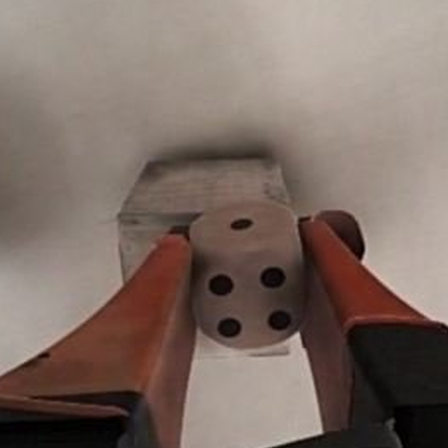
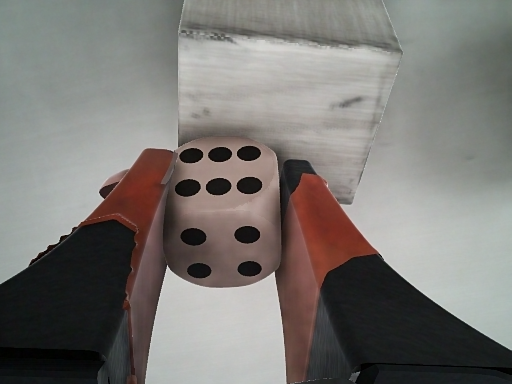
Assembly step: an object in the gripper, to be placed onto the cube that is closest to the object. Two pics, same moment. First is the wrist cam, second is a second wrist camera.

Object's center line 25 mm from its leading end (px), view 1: (250, 299)
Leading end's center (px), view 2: (225, 175)
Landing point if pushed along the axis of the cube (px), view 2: (225, 173)
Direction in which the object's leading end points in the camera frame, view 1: [-0.04, -0.33, 0.94]
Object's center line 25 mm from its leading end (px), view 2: (222, 249)
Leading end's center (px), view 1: (248, 244)
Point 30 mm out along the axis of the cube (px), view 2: (284, 226)
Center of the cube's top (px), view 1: (207, 290)
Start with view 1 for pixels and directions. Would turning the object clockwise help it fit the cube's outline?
Yes.
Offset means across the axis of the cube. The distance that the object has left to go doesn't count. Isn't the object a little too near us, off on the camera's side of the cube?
Yes
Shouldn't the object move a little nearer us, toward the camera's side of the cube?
No
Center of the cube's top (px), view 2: (278, 132)
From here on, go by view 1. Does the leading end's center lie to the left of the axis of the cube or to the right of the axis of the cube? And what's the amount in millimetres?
Right, 11 mm
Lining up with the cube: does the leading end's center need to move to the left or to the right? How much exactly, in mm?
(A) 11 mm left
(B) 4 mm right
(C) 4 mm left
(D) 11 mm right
A
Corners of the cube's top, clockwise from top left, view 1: (114, 215), (293, 210), (290, 357), (129, 363)
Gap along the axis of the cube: 1 mm
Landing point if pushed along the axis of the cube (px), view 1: (248, 242)
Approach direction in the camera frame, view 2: [-0.01, -0.71, 0.70]
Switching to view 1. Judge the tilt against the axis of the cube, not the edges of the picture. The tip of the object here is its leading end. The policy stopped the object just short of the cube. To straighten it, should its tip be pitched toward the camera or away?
Its tip should be pitched away from the camera.
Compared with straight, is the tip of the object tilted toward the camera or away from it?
The tip is tilted 2° toward the camera.
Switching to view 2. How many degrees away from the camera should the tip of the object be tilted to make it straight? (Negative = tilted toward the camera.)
-2°
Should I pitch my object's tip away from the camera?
No.
